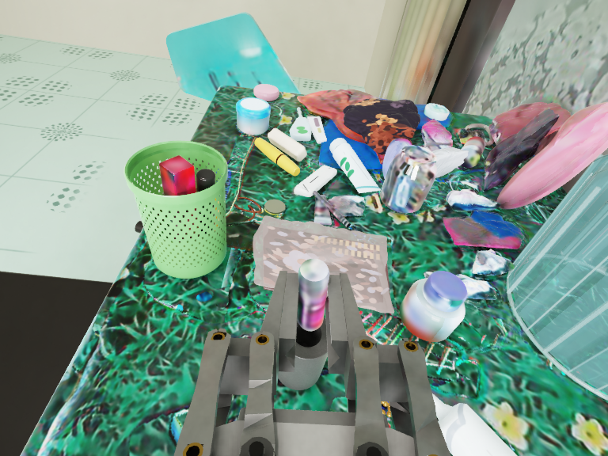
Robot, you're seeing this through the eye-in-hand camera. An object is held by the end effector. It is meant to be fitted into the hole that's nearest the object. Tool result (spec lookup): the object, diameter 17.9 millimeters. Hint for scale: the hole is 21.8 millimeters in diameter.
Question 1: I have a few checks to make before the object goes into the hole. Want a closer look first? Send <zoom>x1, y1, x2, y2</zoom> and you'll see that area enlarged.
<zoom>250, 240, 390, 380</zoom>
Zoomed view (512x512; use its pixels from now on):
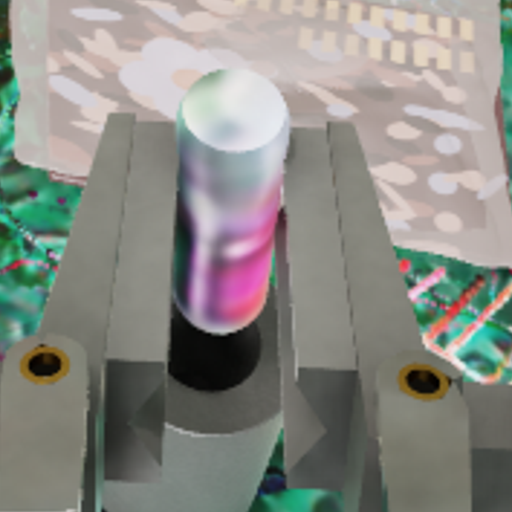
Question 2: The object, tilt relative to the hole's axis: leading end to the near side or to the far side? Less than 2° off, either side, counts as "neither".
Far side
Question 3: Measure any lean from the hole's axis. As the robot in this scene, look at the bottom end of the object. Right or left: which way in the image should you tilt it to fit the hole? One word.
left
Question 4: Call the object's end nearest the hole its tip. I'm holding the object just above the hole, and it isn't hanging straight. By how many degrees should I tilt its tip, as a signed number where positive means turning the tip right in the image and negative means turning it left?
-5.1°
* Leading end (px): [219, 294]
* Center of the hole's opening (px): [208, 340]
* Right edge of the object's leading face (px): [262, 305]
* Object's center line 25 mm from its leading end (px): [224, 224]
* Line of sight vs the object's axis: 28.3°
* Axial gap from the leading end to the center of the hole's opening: 18 mm
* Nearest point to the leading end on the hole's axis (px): [220, 292]
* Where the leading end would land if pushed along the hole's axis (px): [206, 342]
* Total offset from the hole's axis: 1 mm
